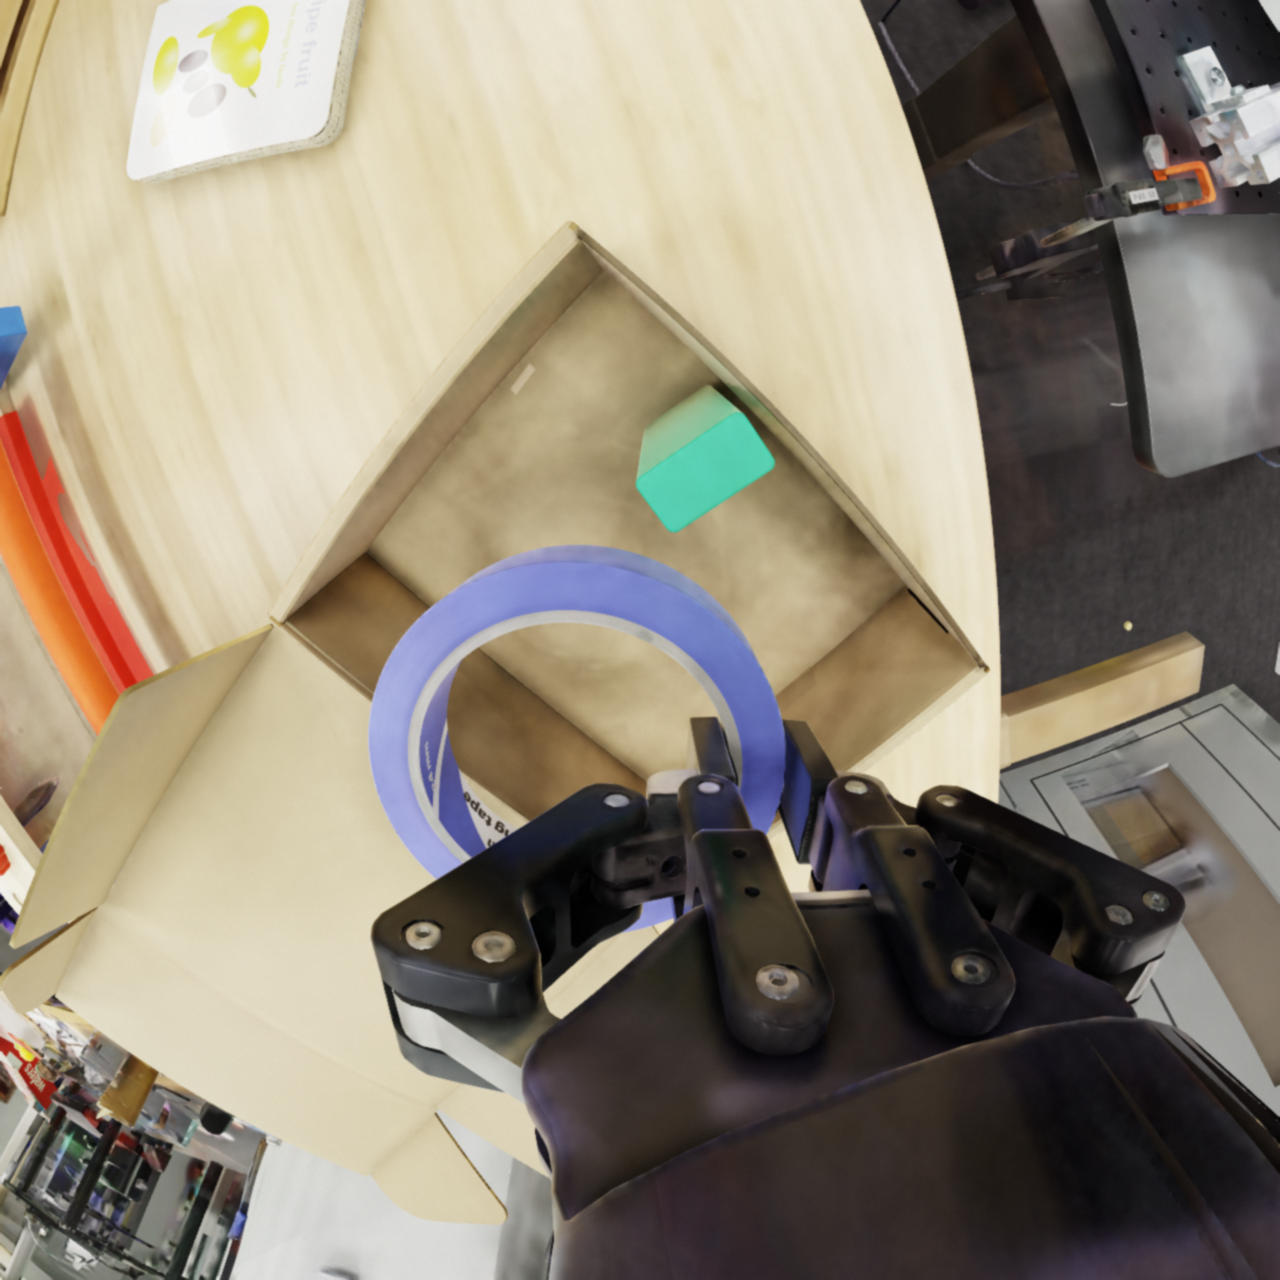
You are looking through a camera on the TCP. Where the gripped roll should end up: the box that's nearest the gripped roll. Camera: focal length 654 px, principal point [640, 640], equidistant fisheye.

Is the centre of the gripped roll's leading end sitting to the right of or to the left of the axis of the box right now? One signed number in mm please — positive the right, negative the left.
-8.2

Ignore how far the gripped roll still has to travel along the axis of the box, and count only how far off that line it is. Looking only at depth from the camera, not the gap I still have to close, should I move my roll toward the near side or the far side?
Toward the near side.

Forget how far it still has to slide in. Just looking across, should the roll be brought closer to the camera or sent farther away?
closer

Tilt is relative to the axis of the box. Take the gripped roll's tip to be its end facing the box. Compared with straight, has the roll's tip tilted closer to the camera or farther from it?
Farther from the camera.

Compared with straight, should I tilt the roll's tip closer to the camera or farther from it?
Closer to the camera.

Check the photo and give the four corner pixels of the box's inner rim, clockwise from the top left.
[582, 233], [981, 660], [654, 905], [278, 625]

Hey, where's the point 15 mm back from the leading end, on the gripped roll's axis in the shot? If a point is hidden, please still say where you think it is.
[576, 757]

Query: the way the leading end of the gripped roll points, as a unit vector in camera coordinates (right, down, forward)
[0.00, -0.29, 0.96]

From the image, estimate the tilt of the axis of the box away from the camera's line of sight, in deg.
26

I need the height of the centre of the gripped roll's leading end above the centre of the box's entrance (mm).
16.6

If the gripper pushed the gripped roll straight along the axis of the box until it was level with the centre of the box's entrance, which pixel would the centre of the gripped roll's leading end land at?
[587, 701]

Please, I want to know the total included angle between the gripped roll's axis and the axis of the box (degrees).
9
